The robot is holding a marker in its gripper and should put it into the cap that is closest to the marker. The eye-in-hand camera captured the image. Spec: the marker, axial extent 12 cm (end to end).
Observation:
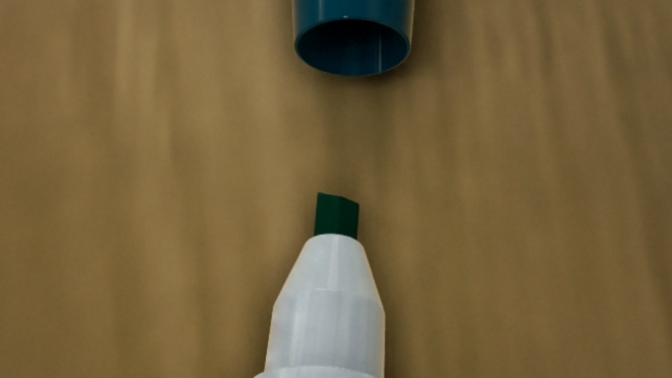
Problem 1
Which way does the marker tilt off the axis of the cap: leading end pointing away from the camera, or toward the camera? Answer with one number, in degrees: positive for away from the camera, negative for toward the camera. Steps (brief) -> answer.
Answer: Leading end at (334, 190)
20 mm back along its center line: (320, 354)
If it were straight, that would be at (330, 361)
The difference has a component of 5.6 px toward the camera
At about 2.57 px/mm, that's 5.6 / 2.57 = 2.2 mm
Its tail end leans asin(2.2 / 20) = 6° that way, so its leading end points away from the camera
So: 6
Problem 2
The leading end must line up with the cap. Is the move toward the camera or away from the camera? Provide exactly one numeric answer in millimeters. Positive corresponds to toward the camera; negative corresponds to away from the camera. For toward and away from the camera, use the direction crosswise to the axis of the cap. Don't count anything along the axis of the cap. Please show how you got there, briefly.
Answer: Leading end at (334, 190), cap at (352, 48)
Gap along the axis ≈ 18.0 mm
Pushed straight in, it lands at (337, 52)
Its miss has a component of 4.0 px away from the camera
Scale that way ≈ 4.28 px/mm
Offset = 4.0 / 4.28 = 0.9 mm
So: 0.9
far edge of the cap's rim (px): (351, 75)
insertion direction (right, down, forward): [0.02, -0.93, 0.37]
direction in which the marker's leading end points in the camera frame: [0.07, -0.88, 0.47]
